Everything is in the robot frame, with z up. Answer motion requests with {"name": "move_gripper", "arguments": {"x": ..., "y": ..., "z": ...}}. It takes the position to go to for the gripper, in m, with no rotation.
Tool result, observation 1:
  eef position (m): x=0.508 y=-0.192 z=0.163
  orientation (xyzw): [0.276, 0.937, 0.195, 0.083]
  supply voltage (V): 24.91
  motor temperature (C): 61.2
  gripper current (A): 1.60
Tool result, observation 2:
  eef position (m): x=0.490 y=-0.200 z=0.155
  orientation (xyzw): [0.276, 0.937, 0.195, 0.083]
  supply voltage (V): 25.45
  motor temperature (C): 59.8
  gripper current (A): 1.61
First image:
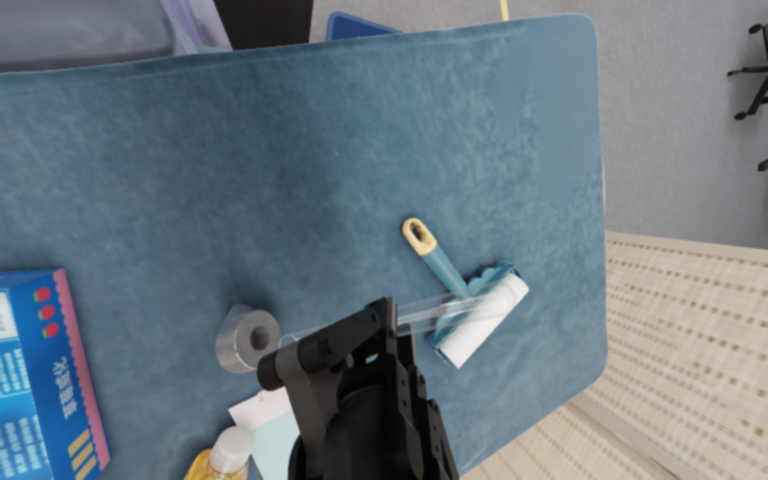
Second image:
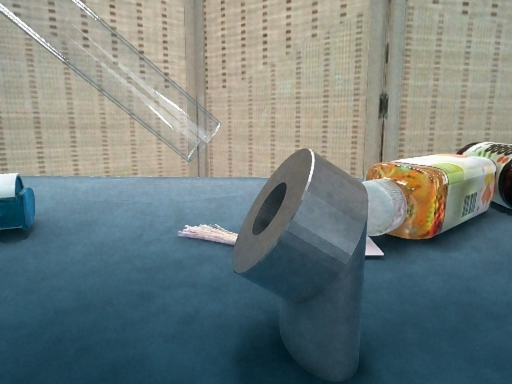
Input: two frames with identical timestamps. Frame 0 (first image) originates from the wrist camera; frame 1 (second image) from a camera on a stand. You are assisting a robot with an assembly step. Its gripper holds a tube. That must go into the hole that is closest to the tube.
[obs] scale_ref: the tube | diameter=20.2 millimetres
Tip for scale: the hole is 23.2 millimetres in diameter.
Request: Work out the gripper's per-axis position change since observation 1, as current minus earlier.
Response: x=-0.018 y=-0.008 z=-0.008
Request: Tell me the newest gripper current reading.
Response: 1.61 A
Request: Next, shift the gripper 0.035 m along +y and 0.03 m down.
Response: {"name": "move_gripper", "arguments": {"x": 0.490, "y": -0.165, "z": 0.125}}
